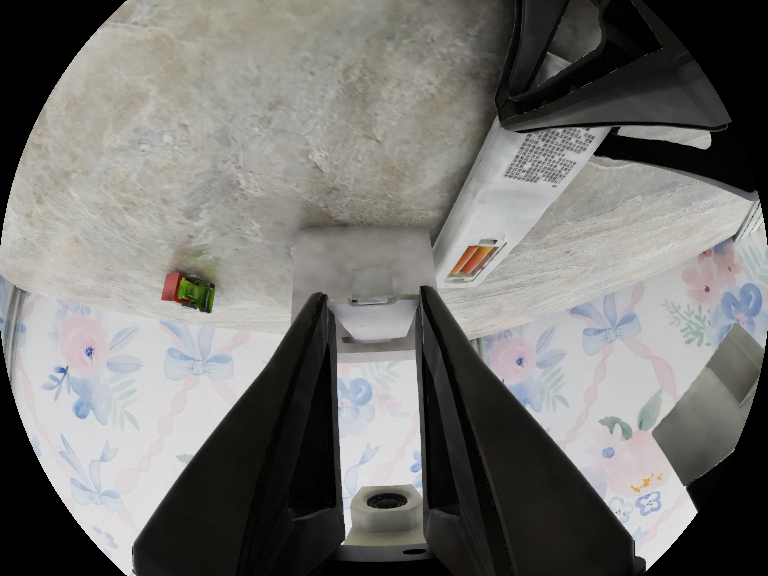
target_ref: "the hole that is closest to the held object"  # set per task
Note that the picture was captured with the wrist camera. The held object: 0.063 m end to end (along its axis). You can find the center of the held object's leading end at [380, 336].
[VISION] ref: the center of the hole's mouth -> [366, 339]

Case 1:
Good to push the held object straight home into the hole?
No. Swing the held object's tail end 6° right, pivoting on its leading end. Shift the held object 6 mm left and 1 mm up in the image. Then guide it straight in.
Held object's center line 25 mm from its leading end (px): [378, 326]
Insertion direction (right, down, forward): [-0.08, 0.36, 0.93]
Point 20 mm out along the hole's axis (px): [367, 332]
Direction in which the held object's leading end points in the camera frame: [0.02, 0.34, 0.94]
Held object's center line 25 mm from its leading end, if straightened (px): [384, 325]
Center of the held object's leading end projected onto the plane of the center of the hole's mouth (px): [378, 341]
